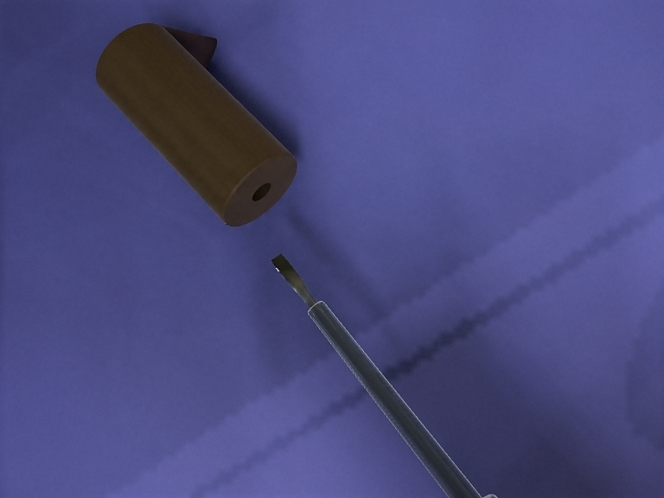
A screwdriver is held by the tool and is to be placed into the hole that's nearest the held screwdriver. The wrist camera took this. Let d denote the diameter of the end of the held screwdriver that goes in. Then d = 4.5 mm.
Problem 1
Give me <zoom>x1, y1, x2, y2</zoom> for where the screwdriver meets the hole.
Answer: <zoom>140, 110, 400, 370</zoom>
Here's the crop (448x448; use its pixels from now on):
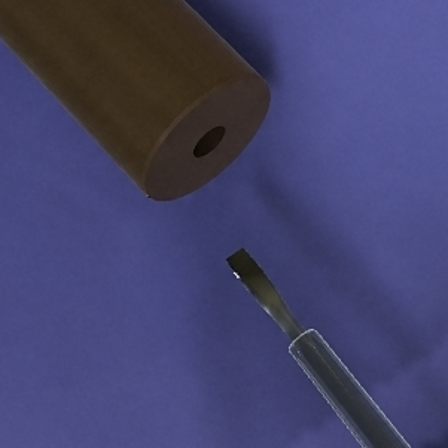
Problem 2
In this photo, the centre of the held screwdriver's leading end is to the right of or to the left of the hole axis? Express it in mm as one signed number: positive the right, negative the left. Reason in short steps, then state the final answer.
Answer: Leading end at (234, 253), hole at (209, 141)
Gap along the axis ≈ 15.4 mm
Pushed straight in, it lands at (159, 174)
Its miss has a component of 58.6 px to the left
Scale that way ≈ 7.38 px/mm
Offset = 58.6 / 7.38 = 7.9 mm
=> -7.9
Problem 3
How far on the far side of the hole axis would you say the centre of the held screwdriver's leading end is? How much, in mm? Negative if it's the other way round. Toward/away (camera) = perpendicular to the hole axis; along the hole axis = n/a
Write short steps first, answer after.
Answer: Leading end at (234, 253), hole at (209, 141)
Gap along the axis ≈ 15.4 mm
Pushed straight in, it lands at (159, 174)
Its miss has a component of 10.6 px nearer to the camera
Scale that way ≈ 3.01 px/mm
Offset = 10.6 / 3.01 = 3.5 mm
=> -3.5
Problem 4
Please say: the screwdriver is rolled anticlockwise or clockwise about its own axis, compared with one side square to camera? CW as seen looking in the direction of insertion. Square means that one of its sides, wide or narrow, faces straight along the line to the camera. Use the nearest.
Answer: clockwise
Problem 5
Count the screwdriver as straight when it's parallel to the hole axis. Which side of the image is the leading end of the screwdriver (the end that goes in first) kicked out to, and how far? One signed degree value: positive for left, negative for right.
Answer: -5°
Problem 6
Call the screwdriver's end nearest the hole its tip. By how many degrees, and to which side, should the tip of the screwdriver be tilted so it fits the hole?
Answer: 5° to the left
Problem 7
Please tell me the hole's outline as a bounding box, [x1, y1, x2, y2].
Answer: [193, 125, 225, 157]
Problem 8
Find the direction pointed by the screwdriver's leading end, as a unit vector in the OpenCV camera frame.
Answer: [-0.61, -0.74, 0.27]
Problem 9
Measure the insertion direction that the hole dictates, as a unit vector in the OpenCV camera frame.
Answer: [-0.67, -0.69, 0.27]
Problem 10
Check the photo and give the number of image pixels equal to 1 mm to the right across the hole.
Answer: 7.3
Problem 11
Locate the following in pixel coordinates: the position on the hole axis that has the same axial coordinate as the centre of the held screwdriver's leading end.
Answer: (283, 218)
